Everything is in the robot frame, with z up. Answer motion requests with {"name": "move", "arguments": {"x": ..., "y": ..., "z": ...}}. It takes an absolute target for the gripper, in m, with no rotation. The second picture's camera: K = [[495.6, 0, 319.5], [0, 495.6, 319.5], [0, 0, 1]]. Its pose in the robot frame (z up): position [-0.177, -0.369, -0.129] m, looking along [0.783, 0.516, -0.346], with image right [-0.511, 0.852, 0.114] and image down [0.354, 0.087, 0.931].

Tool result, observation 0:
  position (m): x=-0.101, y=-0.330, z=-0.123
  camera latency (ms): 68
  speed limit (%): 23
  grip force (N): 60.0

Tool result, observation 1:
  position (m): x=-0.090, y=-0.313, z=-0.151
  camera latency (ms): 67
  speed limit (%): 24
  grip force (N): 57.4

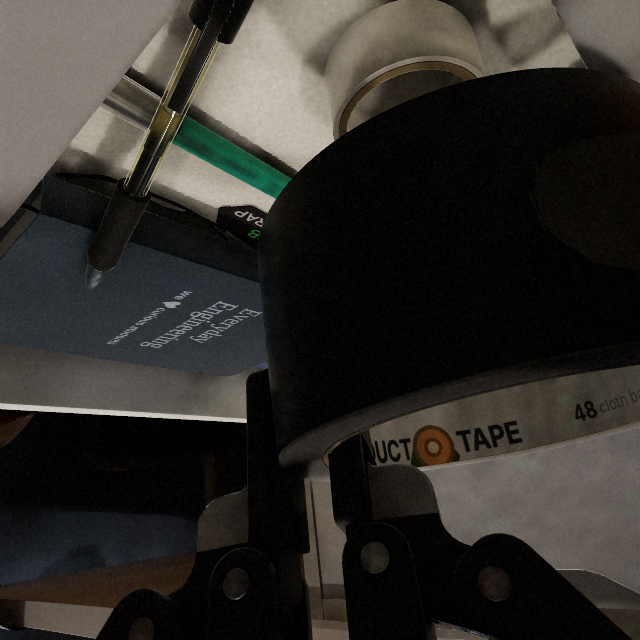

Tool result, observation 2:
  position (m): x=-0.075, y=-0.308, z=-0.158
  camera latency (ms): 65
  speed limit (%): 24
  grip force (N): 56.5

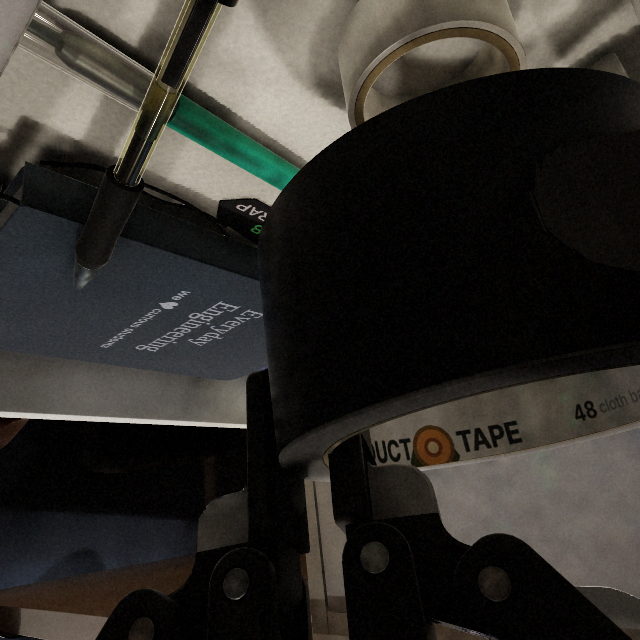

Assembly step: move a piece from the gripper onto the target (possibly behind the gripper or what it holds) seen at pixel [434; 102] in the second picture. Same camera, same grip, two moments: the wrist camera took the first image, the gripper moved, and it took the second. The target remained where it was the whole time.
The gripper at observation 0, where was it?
x=-0.101, y=-0.330, z=-0.123
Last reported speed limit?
24%
